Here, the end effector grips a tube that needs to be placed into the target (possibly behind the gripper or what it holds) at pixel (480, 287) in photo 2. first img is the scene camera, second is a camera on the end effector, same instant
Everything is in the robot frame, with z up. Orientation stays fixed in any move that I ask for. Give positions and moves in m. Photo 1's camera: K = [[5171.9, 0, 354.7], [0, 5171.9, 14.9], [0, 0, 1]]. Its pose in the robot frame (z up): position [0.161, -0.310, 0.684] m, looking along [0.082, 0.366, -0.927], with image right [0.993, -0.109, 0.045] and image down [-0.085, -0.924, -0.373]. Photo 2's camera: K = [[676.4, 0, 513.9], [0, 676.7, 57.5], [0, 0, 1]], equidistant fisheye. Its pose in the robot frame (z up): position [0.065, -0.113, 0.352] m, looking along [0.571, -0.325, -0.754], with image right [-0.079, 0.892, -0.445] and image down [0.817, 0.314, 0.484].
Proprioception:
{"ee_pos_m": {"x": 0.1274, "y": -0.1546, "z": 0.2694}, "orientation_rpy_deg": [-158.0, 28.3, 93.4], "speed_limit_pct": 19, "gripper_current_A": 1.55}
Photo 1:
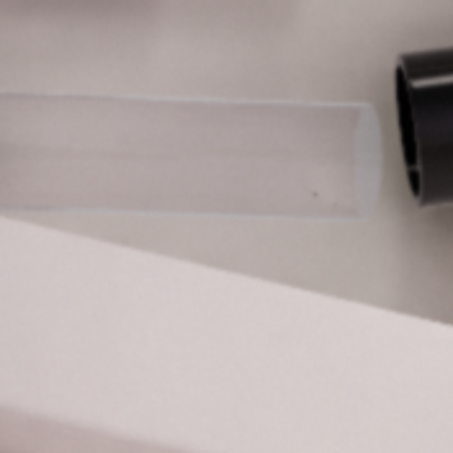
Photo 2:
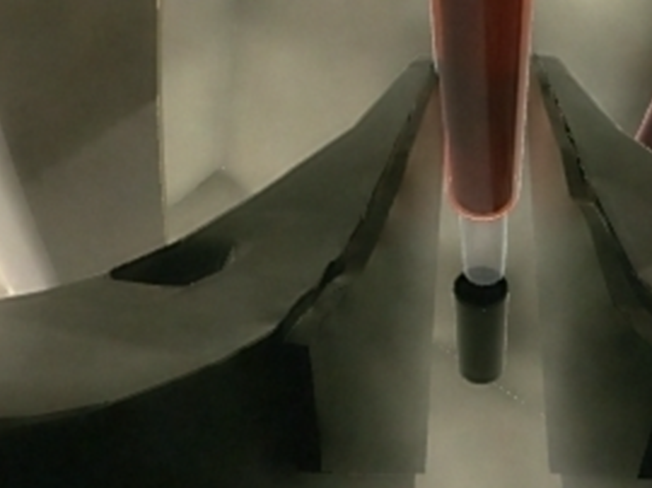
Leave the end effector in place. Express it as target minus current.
{"x": 0.0000, "y": 0.0000, "z": 0.0000}
